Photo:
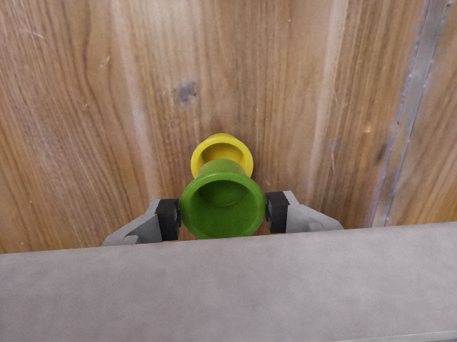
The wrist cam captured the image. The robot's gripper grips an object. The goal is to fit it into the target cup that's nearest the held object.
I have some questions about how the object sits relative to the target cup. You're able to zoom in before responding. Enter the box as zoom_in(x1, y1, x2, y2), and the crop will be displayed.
zoom_in(160, 140, 270, 250)
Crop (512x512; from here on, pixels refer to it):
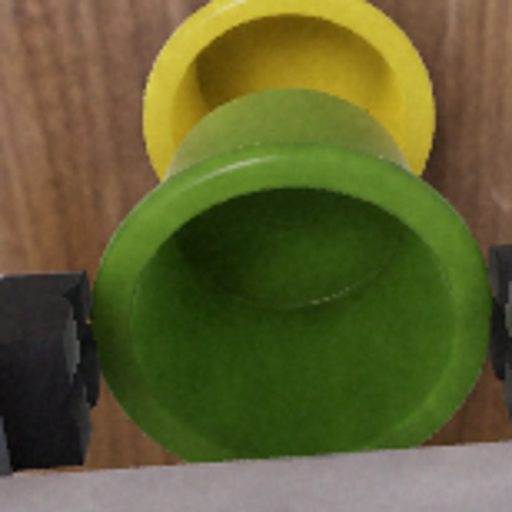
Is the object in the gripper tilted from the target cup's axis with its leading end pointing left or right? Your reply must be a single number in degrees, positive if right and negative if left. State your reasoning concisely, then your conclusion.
Leading end at [288, 202]
30 mm back along its center line: [292, 306]
If it were straight, that would be at [289, 306]
The difference has a component of 3.0 px right
At about 7.61 px/mm, that's 3.0 / 7.61 = 0.4 mm
Its tail end leans asin(0.4 / 30) = 1° that way, so its leading end points left
Final answer: -1
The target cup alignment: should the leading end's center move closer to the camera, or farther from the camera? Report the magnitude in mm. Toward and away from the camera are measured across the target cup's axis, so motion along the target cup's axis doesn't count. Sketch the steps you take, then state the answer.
Leading end at [288, 202], target cup at [289, 127]
Gap along the axis ≈ 34.8 mm
Pushed straight in, it lands at [288, 117]
Its miss has a component of 10.5 px closer to the camera
Scale that way ≈ 4.88 px/mm
Offset = 10.5 / 4.88 = 2.2 mm
Final answer: 2.2 mm farther
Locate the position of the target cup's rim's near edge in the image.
[288, 14]
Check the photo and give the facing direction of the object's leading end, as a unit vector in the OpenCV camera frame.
[-0.04, -0.41, 0.91]
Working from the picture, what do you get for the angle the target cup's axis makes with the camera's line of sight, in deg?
23
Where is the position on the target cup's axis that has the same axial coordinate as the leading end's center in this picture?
[290, 214]
